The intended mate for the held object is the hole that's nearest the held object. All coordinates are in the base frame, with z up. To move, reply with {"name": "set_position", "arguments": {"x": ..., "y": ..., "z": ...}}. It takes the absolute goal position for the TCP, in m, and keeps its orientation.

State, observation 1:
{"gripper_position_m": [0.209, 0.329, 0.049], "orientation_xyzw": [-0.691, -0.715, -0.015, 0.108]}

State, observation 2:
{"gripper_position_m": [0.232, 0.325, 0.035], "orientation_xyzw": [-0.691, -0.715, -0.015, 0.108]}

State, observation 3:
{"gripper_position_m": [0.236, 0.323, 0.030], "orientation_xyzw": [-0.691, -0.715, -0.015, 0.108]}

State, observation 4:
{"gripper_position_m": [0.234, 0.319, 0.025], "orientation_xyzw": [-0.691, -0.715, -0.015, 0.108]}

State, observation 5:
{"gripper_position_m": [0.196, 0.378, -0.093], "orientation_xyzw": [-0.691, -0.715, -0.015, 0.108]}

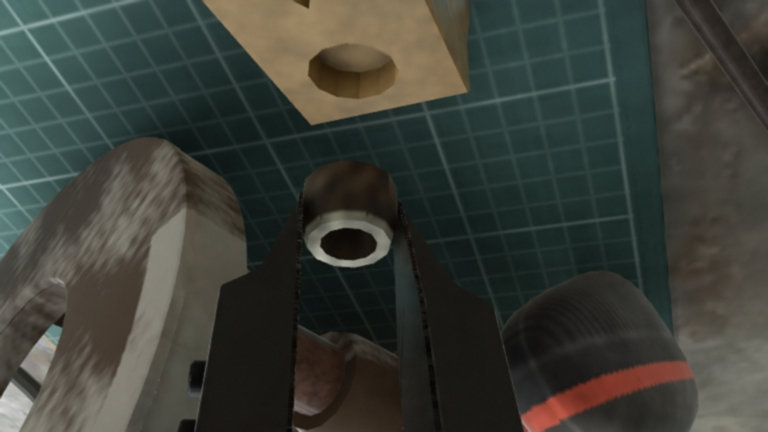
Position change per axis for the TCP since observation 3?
[-0.040, 0.055, -0.123]
